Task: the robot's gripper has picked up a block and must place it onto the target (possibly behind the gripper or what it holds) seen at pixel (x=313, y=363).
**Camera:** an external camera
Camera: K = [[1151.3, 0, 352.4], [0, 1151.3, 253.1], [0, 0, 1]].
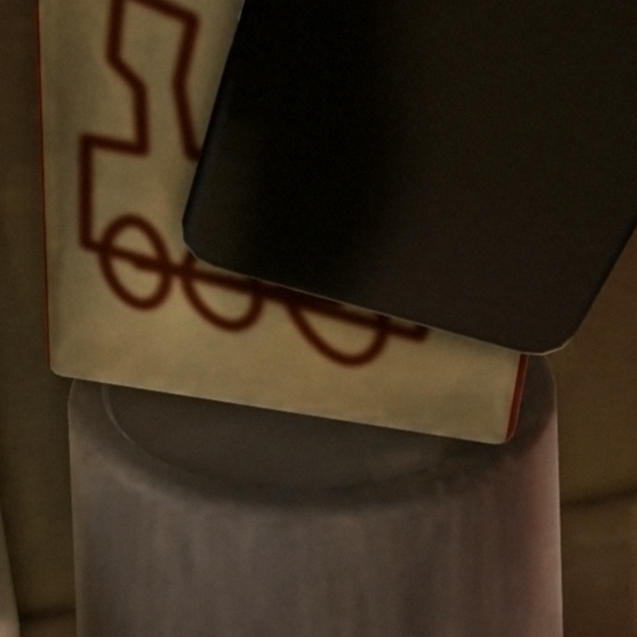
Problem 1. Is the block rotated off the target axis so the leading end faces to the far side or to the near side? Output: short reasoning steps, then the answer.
If it were straight, the block would be seen about 63° from end-on
It's seen about 61° from end-on
Its back end leans 63 - 61 = 2° to the near side, so its leading end points to the far side
Answer: far side
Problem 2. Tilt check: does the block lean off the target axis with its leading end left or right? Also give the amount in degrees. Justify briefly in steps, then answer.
Leading end at x=315, y=307
10 mm back along its center line: x=325, y=182
If it were straight, that would be at x=311, y=180
The difference has a component of 13.8 px right
At about 14.17 px/mm, that's 13.8 / 14.17 = 1.0 mm
Its back end leans asin(1.0 / 10) = 6° that way, so its leading end points left
Answer: 6° left
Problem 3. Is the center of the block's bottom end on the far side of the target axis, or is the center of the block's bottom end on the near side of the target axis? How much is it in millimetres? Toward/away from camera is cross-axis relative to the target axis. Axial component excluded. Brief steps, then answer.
Leading end at x=315, y=307, target at x=313, y=363
Gap along the axis ≈ 5.7 mm
Pushed straight on, it lands at x=316, y=373
Its miss has a component of 10.0 px to the near side
Scale that way ≈ 6.47 px/mm
Offset = 10.0 / 6.47 = 1.5 mm
Answer: 1.5 mm to the near side
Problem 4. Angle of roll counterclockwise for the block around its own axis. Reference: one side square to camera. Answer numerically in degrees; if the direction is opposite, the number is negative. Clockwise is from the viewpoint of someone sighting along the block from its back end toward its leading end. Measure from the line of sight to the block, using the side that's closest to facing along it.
-8
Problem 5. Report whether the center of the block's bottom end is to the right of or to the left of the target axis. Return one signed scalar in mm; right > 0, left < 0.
0.2
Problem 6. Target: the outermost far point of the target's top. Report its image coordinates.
x=310, y=263
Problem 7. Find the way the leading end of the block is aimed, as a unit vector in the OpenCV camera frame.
[-0.09, 0.90, 0.44]
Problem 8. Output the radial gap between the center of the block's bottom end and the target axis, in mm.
1.6
